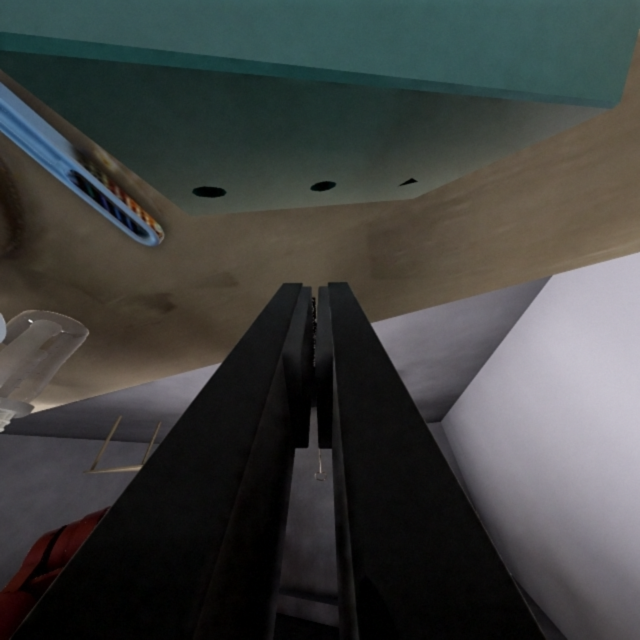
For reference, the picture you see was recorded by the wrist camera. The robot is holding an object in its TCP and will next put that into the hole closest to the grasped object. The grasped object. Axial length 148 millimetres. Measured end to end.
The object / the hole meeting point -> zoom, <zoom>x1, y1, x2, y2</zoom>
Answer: <zoom>190, 160, 420, 390</zoom>
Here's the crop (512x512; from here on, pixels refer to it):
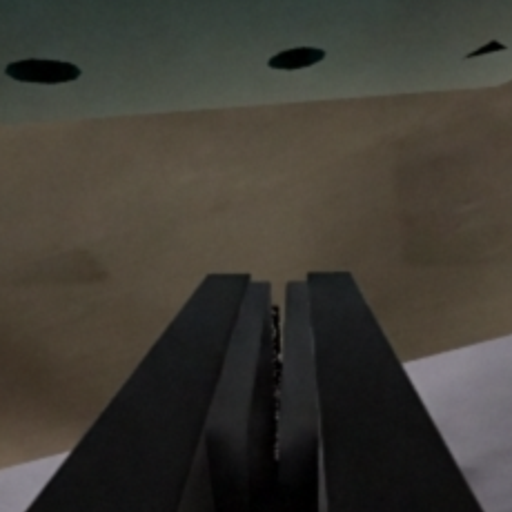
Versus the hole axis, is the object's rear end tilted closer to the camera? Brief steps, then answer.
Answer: If it were straight, the object would be seen about 101° from end-on
It's seen about 115° from end-on
Its rear end leans 115 - 101 = 14° farther from the camera, so its leading end points closer to the camera
=> no
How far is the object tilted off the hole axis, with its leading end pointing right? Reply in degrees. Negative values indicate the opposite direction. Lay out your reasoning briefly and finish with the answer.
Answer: Leading end at (275, 305)
10 mm back along its center line: (278, 362)
If it were straight, that would be at (285, 368)
The difference has a component of 7.6 px left
At about 6.36 px/mm, that's 7.6 / 6.36 = 1.2 mm
Its rear end leans asin(1.2 / 10) = 7° that way, so its leading end points right
=> 7
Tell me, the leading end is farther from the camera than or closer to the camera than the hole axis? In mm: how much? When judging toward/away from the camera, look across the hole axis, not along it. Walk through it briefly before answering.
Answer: Leading end at (275, 305), hole at (296, 59)
Gap along the axis ≈ 30.3 mm
Pushed straight in, it lands at (238, 68)
Its miss has a component of 0.9 px closer to the camera
Scale that way ≈ 2.87 px/mm
Offset = 0.9 / 2.87 = 0.3 mm
=> closer, 0.3 mm
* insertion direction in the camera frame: [-0.14, -0.94, -0.30]
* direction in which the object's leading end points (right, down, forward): [-0.02, -0.85, -0.53]
